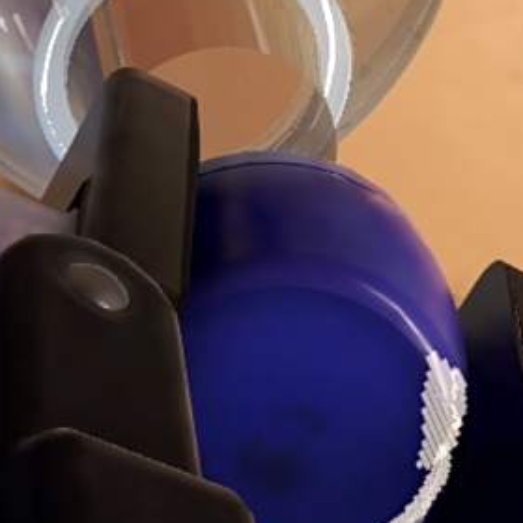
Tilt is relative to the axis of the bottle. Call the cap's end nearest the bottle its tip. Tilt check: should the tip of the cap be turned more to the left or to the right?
left
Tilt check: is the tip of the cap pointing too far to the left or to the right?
right
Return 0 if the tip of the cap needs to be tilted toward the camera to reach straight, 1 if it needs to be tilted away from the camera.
0
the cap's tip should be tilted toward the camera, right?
yes
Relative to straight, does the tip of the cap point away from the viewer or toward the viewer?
away
